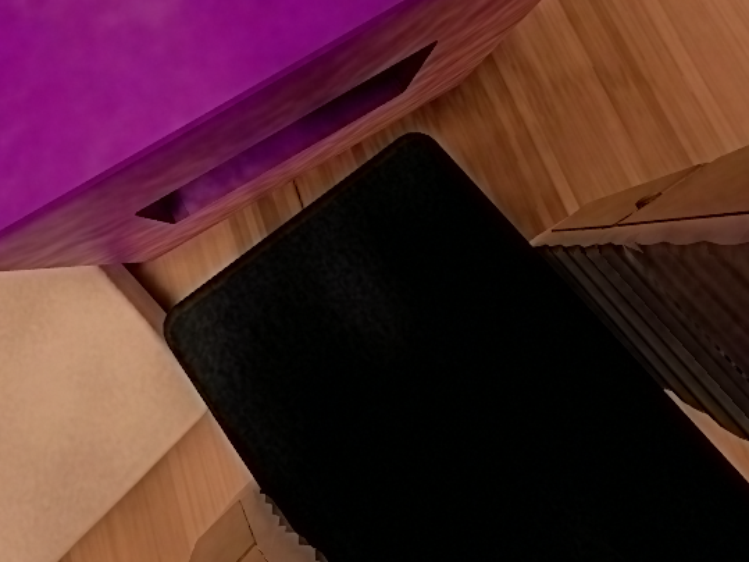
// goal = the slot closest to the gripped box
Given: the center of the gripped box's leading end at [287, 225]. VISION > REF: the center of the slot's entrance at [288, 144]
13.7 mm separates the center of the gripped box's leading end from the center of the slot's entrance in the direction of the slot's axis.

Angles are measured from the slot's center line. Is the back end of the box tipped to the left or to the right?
right
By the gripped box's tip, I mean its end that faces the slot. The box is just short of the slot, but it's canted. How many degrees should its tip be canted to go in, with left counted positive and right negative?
-8°
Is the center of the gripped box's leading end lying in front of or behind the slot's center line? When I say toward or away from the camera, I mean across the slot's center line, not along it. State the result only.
behind
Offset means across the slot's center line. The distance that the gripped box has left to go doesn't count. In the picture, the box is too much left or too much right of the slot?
Too much left
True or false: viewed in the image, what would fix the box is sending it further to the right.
True
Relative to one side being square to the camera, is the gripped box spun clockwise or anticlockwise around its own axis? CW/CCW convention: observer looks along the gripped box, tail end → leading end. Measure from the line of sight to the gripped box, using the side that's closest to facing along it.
clockwise
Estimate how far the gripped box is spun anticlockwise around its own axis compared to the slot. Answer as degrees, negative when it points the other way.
-6
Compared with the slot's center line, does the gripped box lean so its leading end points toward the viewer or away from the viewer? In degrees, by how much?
0°
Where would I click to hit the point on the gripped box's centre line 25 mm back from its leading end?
[366, 328]
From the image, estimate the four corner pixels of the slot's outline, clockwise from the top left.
[131, 214], [440, 37], [403, 93], [174, 224]
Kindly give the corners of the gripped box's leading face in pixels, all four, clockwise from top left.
[155, 318], [412, 123], [377, 160], [182, 310]
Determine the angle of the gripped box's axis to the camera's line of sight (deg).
86°
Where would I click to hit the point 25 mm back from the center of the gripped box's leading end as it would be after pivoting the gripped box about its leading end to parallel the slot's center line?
[352, 338]
